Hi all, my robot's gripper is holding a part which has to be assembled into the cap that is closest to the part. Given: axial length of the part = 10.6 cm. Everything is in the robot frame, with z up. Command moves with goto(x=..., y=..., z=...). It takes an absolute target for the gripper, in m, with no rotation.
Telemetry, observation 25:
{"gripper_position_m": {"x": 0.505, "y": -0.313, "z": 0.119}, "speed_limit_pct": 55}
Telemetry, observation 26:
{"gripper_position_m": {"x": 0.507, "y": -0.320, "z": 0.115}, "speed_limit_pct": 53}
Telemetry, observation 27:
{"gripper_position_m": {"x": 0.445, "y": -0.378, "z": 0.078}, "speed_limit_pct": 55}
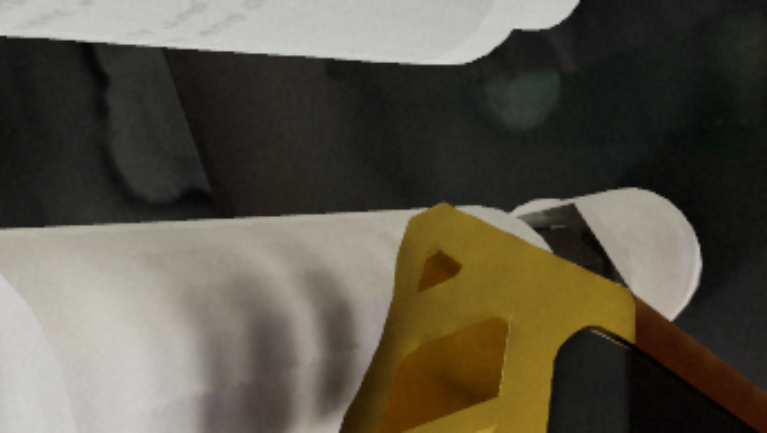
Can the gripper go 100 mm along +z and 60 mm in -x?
goto(x=0.385, y=-0.378, z=0.178)
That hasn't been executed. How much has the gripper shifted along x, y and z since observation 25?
{"x": -0.060, "y": -0.065, "z": -0.041}
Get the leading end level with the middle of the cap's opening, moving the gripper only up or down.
goto(x=0.445, y=-0.378, z=0.076)
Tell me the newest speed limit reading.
55%
